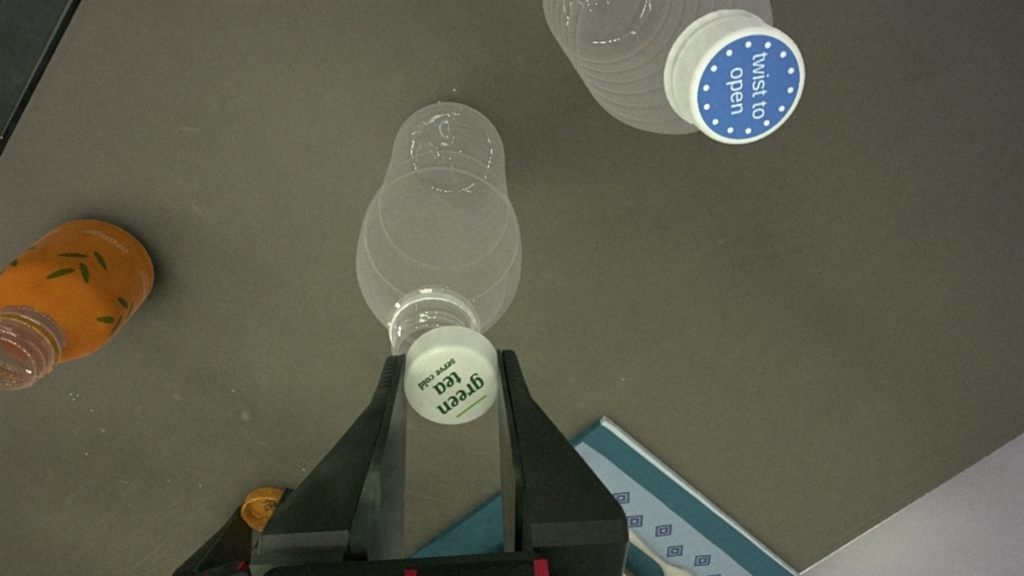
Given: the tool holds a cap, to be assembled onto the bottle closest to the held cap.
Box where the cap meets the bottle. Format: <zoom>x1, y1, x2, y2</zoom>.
<zoom>340, 270, 540, 470</zoom>
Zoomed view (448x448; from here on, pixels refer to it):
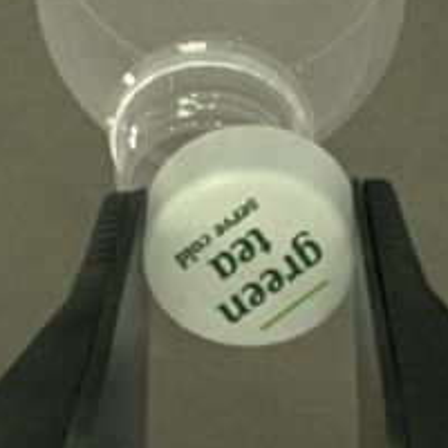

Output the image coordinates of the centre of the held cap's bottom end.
(251, 215)

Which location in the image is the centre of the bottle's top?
(205, 193)

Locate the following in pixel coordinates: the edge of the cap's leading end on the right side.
(355, 219)

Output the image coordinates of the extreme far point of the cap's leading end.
(245, 300)

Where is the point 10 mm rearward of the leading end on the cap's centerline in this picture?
(250, 253)

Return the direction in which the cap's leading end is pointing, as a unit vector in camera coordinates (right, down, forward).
[-0.07, -0.43, 0.90]

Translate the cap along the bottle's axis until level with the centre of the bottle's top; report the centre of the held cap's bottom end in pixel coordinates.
(251, 209)

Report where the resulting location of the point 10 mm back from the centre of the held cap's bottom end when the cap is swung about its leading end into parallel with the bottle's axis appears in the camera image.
(249, 258)

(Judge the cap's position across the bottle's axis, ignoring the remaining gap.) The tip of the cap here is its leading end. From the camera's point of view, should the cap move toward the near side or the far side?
Toward the near side.

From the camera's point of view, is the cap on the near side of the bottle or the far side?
The far side.

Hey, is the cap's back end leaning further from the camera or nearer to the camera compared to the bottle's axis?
Nearer

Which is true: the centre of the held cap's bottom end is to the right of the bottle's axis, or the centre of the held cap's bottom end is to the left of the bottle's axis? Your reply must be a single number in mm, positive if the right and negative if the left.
6.9

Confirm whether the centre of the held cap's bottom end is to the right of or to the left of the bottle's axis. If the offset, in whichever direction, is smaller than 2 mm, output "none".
Right
